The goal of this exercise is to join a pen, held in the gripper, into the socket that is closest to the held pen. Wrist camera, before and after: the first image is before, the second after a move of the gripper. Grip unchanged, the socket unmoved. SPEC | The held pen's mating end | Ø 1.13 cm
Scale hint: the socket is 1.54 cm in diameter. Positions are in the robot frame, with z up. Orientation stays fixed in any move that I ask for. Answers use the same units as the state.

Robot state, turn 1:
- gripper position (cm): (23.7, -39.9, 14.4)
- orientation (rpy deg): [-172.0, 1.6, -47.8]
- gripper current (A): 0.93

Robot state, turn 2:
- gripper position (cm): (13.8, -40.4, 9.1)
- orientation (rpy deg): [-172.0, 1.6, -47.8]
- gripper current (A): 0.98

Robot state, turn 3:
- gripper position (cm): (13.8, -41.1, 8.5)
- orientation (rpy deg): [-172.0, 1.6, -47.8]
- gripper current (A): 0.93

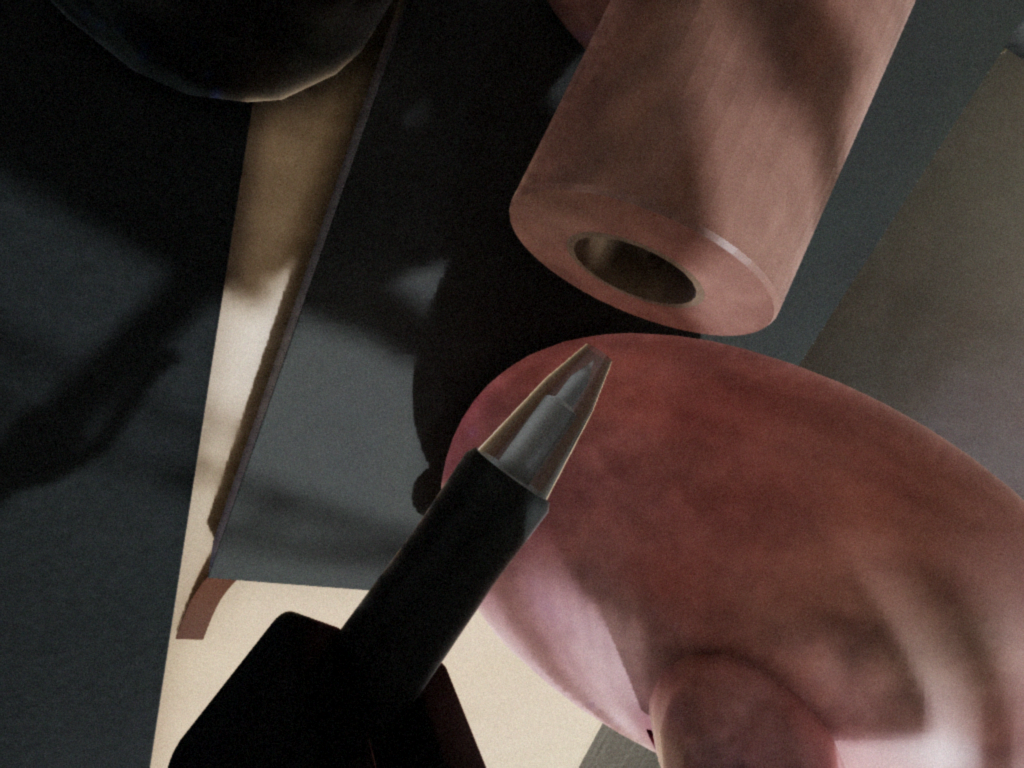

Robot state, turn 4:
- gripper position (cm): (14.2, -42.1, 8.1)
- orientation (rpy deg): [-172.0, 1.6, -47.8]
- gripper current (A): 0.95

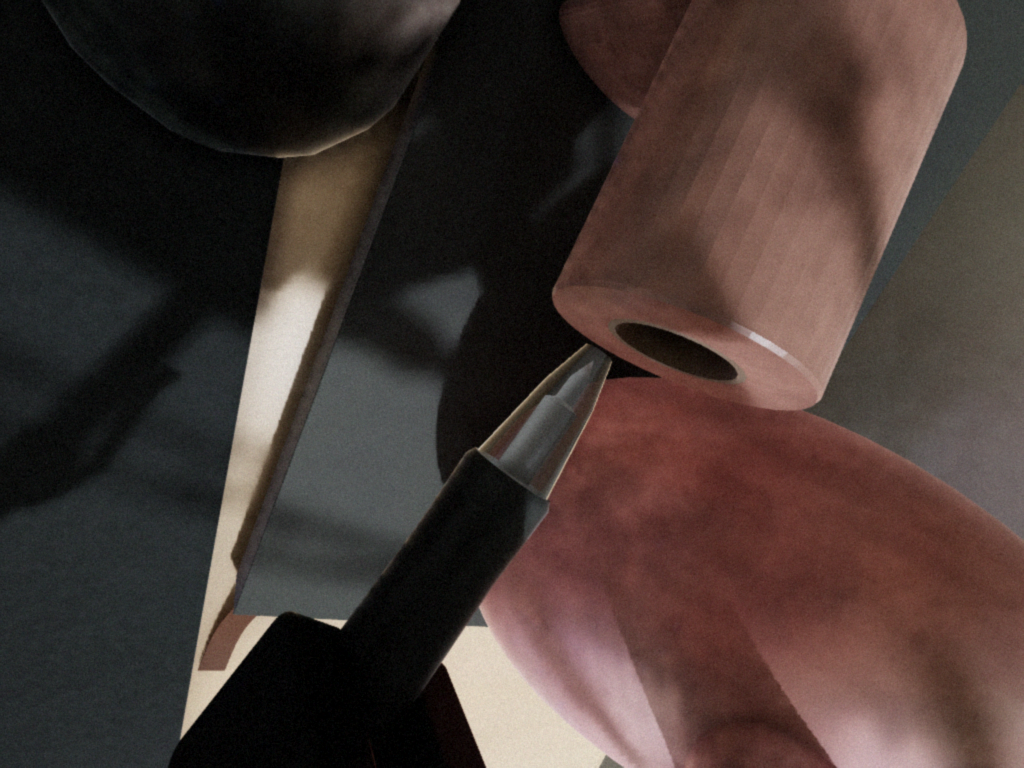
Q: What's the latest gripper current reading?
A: 0.95 A
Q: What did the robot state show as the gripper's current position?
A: (14.2, -42.1, 8.1)
